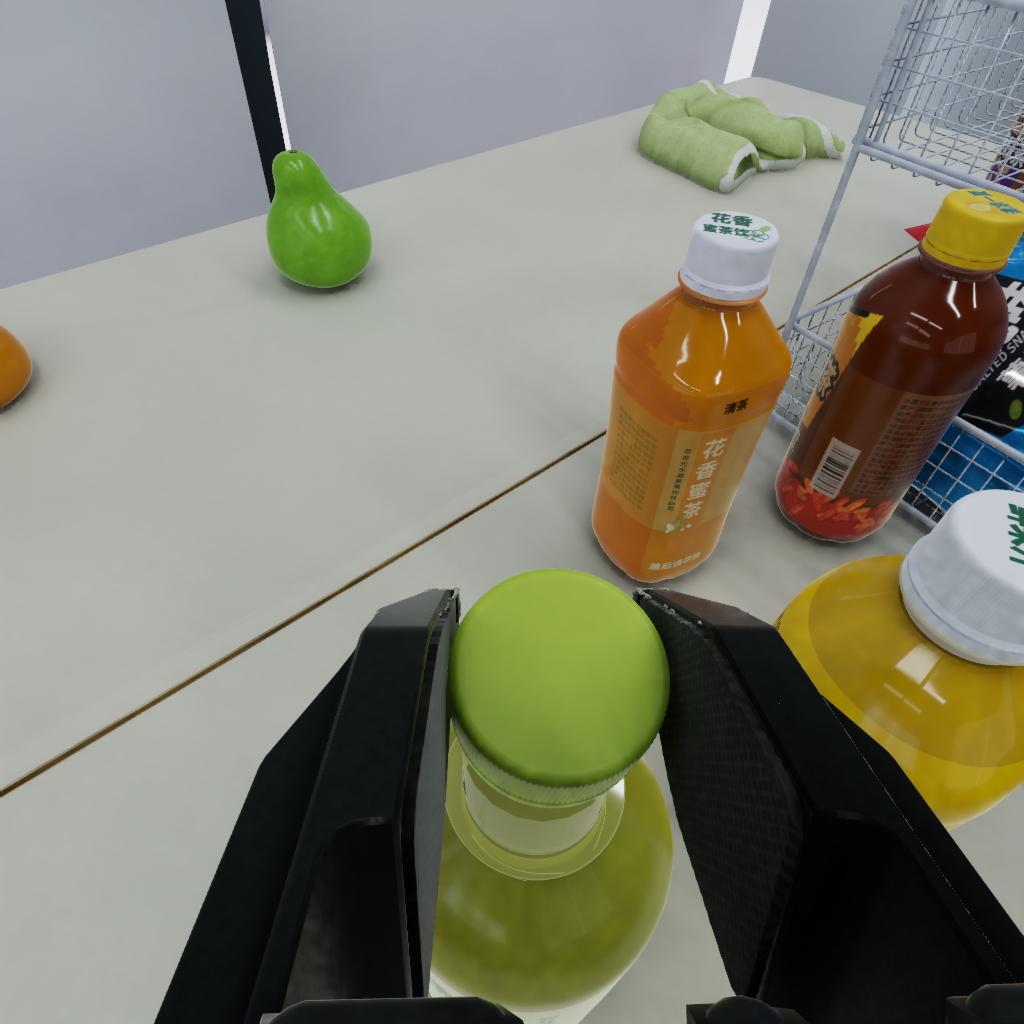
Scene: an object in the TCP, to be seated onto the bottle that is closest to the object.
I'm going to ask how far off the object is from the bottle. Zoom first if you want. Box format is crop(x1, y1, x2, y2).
crop(360, 560, 680, 880)
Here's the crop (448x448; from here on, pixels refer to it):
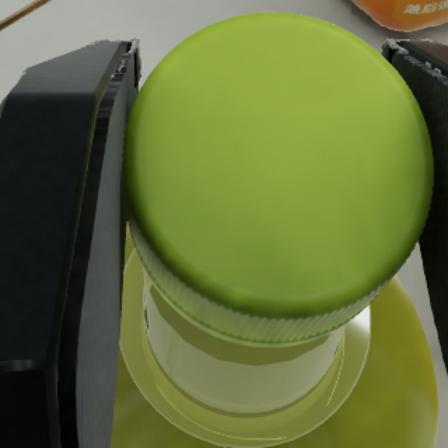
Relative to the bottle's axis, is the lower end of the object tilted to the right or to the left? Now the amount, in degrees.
2° left
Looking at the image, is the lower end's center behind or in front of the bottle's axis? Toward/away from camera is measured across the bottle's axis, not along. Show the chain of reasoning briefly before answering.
Lower end at (264, 200), bottle at (252, 250)
Gap along the axis ≈ 5.8 mm
Pushed straight on, it lands at (261, 223)
Its miss has a component of 27.4 px away from the viewer
Scale that way ≈ 8.58 px/mm
Offset = 27.4 / 8.58 = 3.2 mm
Answer: Behind
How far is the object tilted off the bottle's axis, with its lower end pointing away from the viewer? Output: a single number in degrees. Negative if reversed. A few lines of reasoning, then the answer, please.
If it were straight, the object would be seen about 27° from end-on
It's seen about 15° from end-on
Its top leans 27 - 15 = 12° toward the viewer, so its lower end points away from the viewer
Answer: 12
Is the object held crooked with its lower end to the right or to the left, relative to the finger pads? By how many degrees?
0°
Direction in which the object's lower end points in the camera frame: [-0.03, 0.51, 0.86]
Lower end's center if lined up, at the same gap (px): (255, 227)
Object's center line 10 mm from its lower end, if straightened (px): (271, 154)
